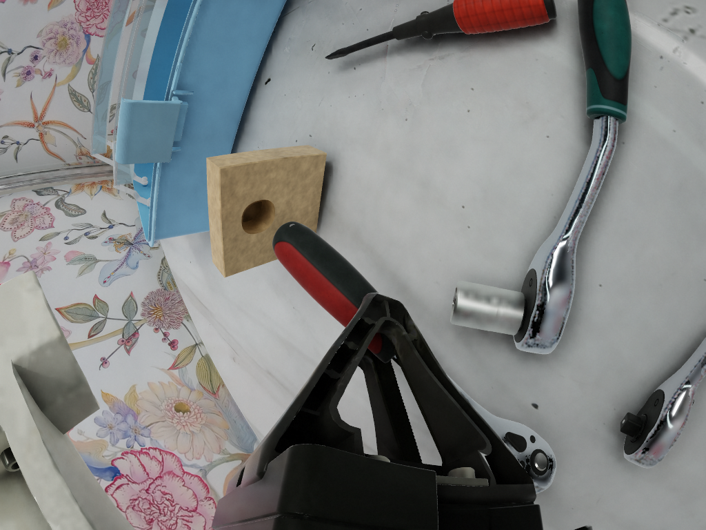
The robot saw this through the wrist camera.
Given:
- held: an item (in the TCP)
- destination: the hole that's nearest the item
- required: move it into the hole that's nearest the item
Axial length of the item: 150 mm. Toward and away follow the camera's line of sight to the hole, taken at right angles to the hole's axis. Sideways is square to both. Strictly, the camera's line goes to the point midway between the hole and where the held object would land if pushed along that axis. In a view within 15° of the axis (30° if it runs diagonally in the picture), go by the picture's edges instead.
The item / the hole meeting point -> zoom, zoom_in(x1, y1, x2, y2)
zoom_in(140, 140, 390, 390)
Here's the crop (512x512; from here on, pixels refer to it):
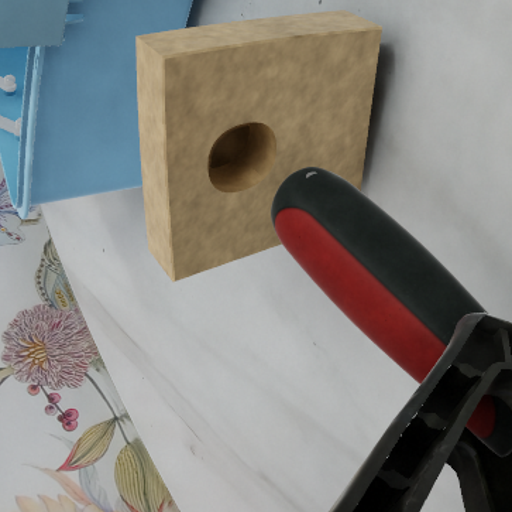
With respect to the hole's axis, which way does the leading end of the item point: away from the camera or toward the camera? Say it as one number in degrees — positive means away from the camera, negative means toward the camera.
-16
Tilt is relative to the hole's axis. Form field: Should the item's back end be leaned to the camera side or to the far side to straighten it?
The back end should be leaned 16° to the camera side.
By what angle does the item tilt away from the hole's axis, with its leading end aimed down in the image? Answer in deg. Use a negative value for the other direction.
-5
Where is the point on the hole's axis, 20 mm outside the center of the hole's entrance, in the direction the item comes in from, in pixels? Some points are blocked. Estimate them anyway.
[283, 192]
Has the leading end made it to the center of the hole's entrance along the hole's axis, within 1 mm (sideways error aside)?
No
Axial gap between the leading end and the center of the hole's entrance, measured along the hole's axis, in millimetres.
33.6 mm
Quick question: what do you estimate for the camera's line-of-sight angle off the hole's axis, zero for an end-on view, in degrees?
39 deg
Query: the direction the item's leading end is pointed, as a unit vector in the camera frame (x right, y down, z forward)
[-0.69, -0.66, 0.29]
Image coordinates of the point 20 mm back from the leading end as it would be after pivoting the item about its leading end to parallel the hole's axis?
[347, 235]
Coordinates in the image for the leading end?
[290, 187]
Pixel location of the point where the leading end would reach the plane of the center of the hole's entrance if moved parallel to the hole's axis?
[217, 126]
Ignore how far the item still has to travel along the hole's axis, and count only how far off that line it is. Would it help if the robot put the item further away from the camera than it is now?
Yes
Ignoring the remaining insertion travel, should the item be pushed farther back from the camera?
Yes.
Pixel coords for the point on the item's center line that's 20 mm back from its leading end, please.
[352, 251]
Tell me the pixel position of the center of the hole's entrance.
[242, 158]
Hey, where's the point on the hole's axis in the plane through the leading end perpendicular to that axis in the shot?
[316, 220]
